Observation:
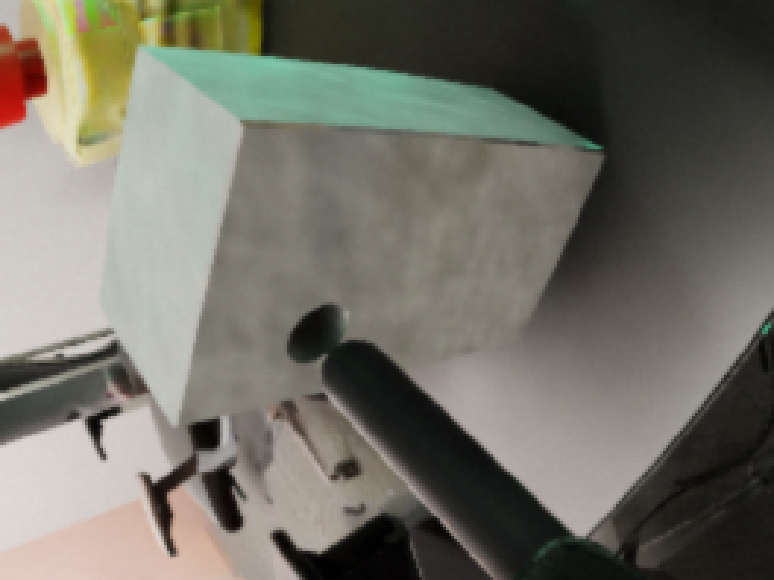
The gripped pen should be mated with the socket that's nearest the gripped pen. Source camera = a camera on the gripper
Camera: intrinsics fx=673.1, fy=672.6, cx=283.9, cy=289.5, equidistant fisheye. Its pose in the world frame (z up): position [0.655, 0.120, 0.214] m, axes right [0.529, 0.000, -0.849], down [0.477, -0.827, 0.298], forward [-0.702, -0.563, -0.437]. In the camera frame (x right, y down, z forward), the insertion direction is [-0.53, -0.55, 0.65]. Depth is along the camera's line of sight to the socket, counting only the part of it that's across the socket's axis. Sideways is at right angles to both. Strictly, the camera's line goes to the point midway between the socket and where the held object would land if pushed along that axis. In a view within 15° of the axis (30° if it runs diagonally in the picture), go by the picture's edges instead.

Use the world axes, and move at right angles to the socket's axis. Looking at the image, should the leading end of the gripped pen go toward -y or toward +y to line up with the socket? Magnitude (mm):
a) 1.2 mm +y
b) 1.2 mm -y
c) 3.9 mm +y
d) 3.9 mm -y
d
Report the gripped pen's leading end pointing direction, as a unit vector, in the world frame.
[-1.00, 0.02, -0.04]
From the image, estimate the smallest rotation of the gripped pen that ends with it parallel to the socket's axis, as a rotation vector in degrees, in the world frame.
[0, 2, -4]
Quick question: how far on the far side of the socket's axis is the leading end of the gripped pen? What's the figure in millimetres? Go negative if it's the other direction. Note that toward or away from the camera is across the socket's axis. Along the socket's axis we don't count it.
-4.8
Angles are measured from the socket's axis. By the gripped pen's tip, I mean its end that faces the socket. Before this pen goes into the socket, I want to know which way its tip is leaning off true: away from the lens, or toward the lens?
Away from the lens
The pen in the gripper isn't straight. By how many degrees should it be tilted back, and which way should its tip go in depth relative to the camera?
4°, tip toward the camera
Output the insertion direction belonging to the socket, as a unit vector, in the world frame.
[-1.00, 0.09, 0.00]
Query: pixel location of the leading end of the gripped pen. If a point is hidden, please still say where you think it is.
[343, 361]
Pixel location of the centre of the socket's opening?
[318, 334]
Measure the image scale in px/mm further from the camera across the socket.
4.0
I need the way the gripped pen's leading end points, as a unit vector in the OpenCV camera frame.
[-0.50, -0.50, 0.71]
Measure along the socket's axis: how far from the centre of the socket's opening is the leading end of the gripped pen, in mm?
9.5 mm
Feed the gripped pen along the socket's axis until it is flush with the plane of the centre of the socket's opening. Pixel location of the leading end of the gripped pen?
[304, 320]
